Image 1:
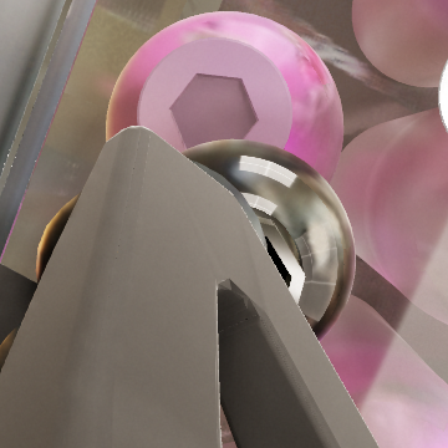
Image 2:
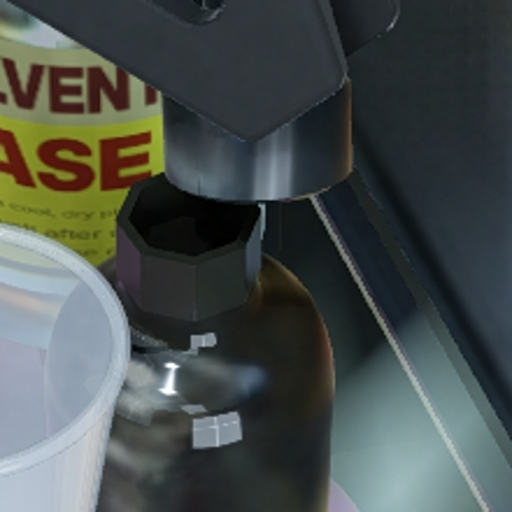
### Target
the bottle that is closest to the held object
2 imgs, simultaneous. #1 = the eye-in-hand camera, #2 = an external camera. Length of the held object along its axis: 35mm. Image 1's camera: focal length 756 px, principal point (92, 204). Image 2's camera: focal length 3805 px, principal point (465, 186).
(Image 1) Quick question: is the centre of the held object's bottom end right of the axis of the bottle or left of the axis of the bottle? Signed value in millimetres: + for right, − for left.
-6
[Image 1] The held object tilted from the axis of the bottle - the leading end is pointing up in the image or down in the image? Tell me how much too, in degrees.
Up, 19 degrees
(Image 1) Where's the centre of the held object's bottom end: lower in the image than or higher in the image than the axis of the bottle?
Higher
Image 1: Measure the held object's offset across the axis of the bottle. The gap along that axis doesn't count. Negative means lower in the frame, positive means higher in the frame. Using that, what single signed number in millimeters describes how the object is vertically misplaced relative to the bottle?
+5 mm
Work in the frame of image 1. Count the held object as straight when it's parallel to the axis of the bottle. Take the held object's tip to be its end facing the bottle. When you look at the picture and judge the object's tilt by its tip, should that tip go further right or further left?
The tip should go further left.
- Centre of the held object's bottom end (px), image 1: (170, 245)
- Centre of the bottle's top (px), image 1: (229, 285)
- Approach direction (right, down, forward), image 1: [0.20, -0.06, 0.98]
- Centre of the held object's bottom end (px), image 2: (258, 176)
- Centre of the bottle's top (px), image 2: (188, 214)
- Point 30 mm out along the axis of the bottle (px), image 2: (187, 20)
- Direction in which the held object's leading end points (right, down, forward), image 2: [0.01, 0.94, 0.34]
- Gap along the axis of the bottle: 6 mm
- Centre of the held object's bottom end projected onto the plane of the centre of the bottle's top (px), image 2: (258, 213)
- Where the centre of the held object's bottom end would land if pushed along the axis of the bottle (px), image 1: (175, 239)
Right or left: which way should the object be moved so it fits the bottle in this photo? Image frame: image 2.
left
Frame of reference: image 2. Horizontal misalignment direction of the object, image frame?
right
